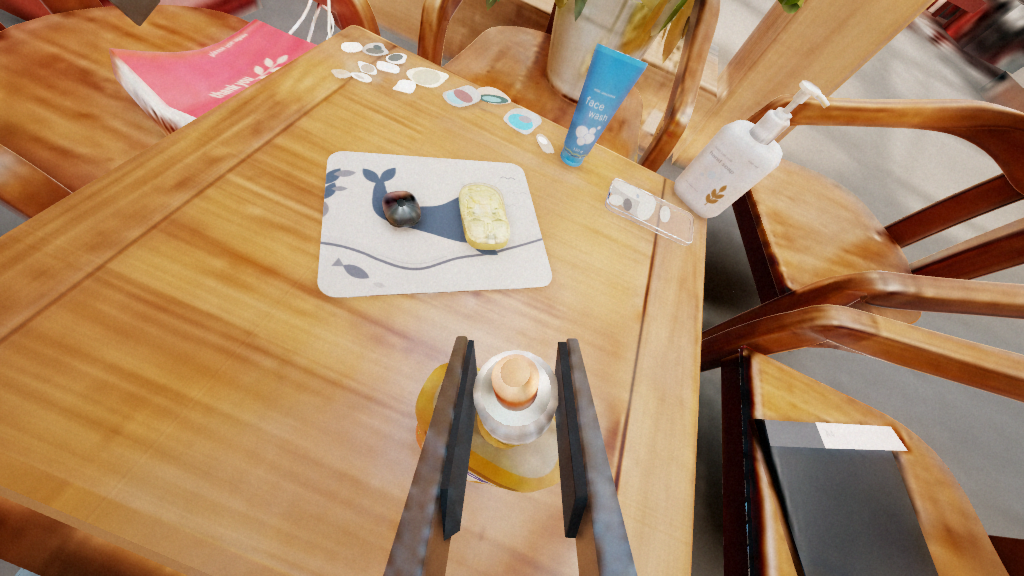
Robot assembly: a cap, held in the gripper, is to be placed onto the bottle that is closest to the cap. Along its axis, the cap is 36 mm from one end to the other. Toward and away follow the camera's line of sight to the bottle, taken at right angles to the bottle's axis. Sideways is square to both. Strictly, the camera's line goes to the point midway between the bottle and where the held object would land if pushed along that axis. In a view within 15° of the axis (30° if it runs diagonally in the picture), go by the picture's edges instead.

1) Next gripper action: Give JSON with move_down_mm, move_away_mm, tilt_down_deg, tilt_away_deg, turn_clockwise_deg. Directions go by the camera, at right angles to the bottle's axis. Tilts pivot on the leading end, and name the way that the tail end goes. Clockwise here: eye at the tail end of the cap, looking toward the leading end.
{"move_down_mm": 2.6, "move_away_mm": -1.6, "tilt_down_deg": 12, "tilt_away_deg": 11, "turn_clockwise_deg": 0}
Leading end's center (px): x=516, y=403
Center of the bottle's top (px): x=513, y=412
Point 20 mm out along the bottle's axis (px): x=526, y=405
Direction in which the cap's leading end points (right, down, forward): [0.02, 0.55, 0.83]
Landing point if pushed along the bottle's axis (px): x=513, y=405
